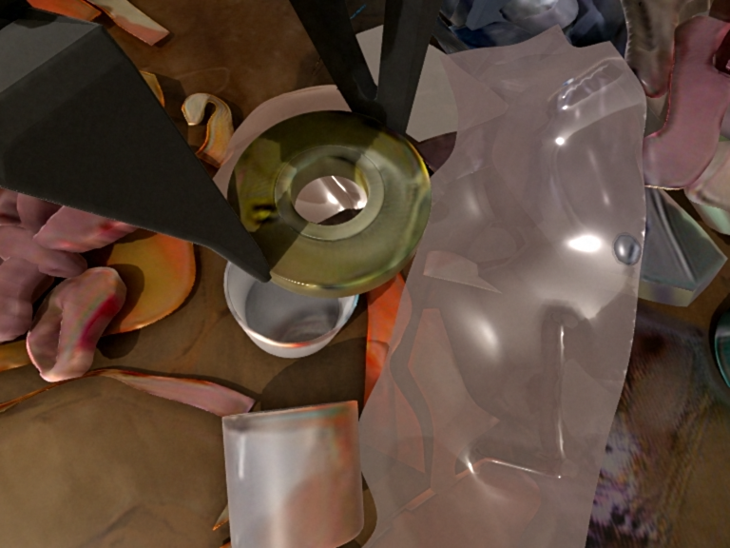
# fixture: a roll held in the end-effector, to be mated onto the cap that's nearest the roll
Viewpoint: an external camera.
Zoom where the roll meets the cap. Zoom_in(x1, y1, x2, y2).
zoom_in(190, 80, 510, 400)
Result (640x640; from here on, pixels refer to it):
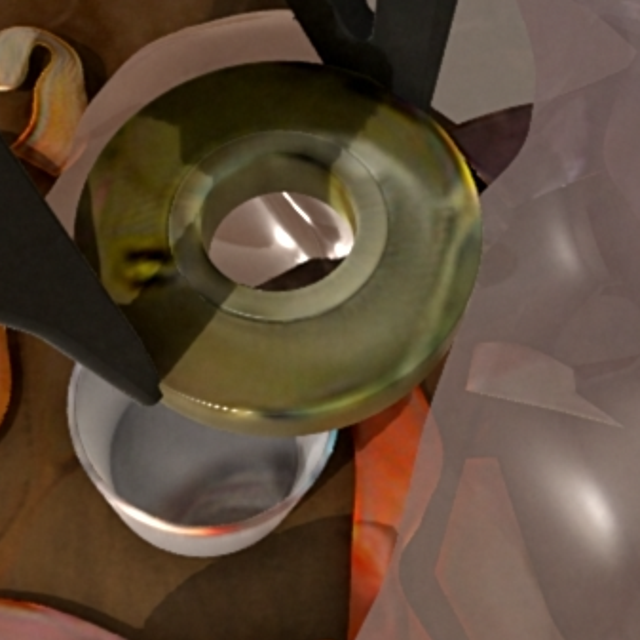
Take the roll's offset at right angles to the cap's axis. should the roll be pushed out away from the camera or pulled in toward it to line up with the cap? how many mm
pulled in toward the camera, 18 mm
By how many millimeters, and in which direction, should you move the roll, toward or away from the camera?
18 mm toward the camera
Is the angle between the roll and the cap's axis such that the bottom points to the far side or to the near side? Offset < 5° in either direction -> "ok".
ok
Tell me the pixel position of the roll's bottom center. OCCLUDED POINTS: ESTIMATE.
[282, 256]
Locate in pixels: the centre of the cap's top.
[207, 399]
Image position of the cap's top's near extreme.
[188, 535]
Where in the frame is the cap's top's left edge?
[67, 382]
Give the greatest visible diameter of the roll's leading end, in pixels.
383
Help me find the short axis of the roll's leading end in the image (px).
335
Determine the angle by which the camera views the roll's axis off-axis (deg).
30
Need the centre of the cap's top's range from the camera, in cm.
14.0 cm
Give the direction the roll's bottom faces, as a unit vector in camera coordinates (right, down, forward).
[-0.01, 0.36, 0.93]
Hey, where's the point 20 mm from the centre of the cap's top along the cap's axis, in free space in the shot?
[208, 354]
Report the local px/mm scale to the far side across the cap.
5.9
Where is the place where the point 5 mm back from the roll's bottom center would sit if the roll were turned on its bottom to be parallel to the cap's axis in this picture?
[286, 240]
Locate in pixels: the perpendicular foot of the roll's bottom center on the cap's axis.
[208, 360]
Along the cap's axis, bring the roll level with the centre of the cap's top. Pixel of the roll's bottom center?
[273, 305]
